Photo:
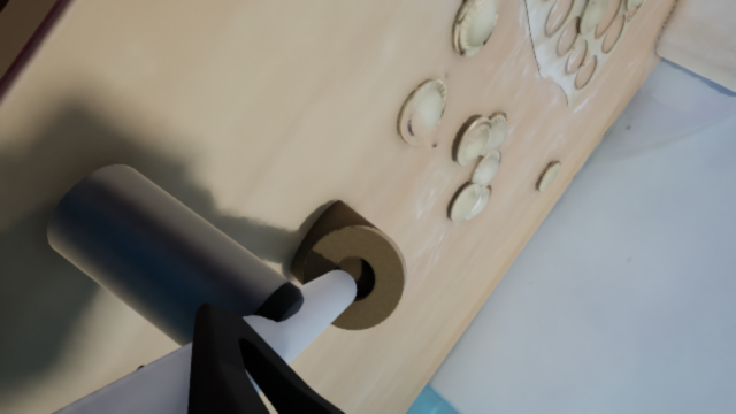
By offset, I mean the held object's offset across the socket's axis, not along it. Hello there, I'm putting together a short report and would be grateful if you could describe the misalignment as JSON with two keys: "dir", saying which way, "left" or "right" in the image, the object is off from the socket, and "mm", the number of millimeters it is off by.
{"dir": "left", "mm": 8.9}
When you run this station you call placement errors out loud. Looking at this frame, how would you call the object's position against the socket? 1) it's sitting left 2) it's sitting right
1
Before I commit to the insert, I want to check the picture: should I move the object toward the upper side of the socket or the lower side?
Move it toward the upper side in the picture.
